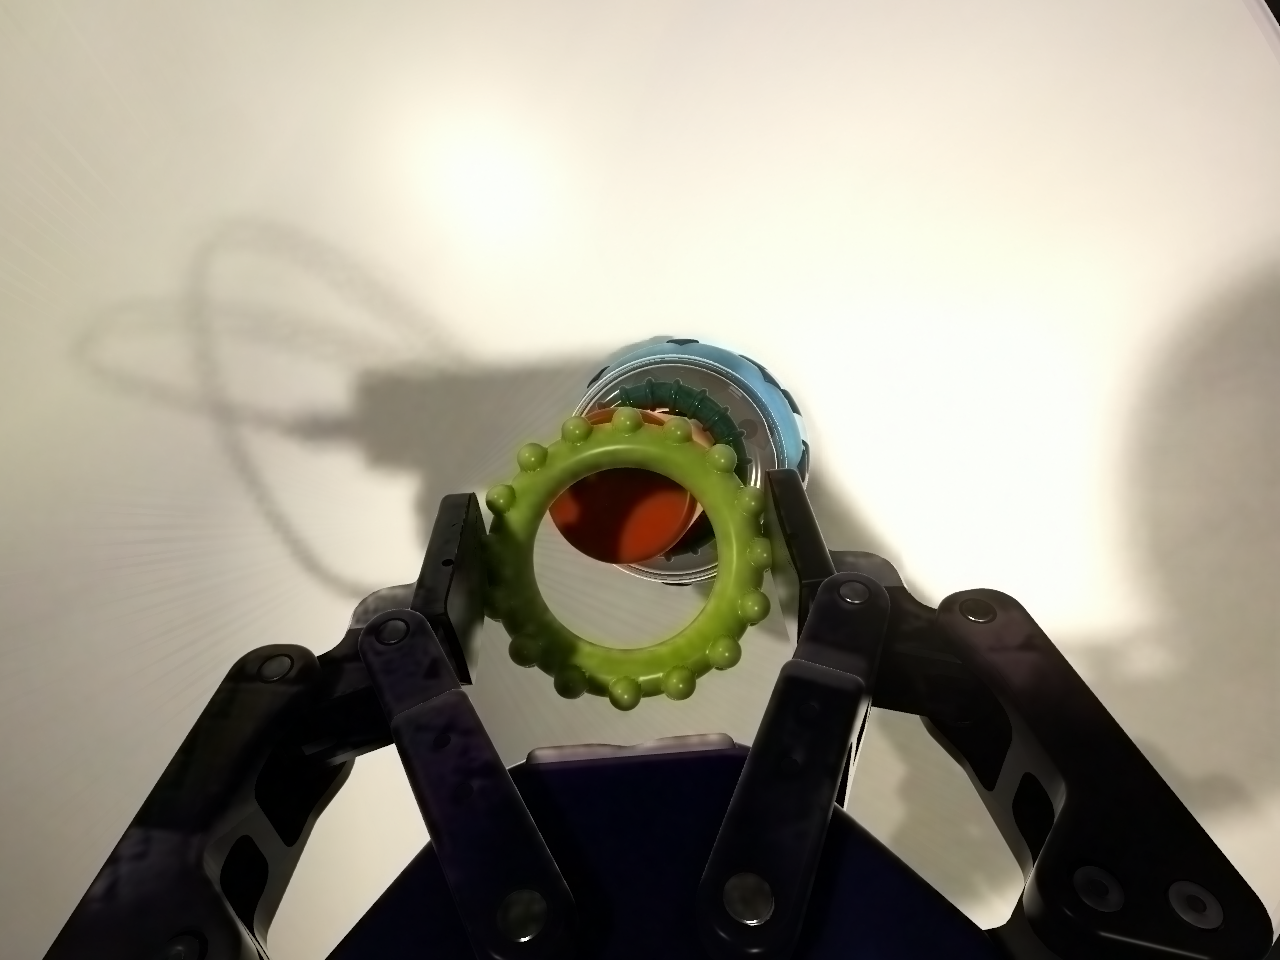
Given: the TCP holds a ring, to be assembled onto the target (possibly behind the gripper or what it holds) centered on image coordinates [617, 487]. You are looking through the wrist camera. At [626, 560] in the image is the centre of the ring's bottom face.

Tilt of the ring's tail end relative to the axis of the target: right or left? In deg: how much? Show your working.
Leading end at [626, 560]
10 mm back along its center line: [625, 553]
If it were straight, that would be at [617, 568]
The difference has a component of 7.4 px right
At about 4.4 px/mm, that's 7.4 / 4.4 = 1.7 mm
Its tail end leans asin(1.7 / 10) = 10° that way, so its leading end points left
So: Right, 10°
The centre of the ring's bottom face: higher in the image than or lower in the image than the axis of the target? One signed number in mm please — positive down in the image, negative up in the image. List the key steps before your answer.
Leading end at [626, 560], target at [617, 487]
Gap along the axis ≈ 13.2 mm
Pushed straight on, it lands at [637, 551]
Its miss has a component of 63.6 px down in the image
Scale that way ≈ 3.95 px/mm
Offset = 63.6 / 3.95 = 16.1 mm
So: 16.1
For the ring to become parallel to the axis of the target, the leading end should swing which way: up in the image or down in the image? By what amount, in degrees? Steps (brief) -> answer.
Leading end at [626, 560]
10 mm back along its center line: [625, 553]
If it were straight, that would be at [617, 568]
The difference has a component of 14.0 px up in the image
At about 4.45 px/mm, that's 14.0 / 4.45 = 3.1 mm
Its tail end leans asin(3.1 / 10) = 18° that way, so its leading end points down in the image
So: Up, 18°
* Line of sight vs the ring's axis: 8°
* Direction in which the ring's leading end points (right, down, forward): [0.01, 0.24, 0.97]
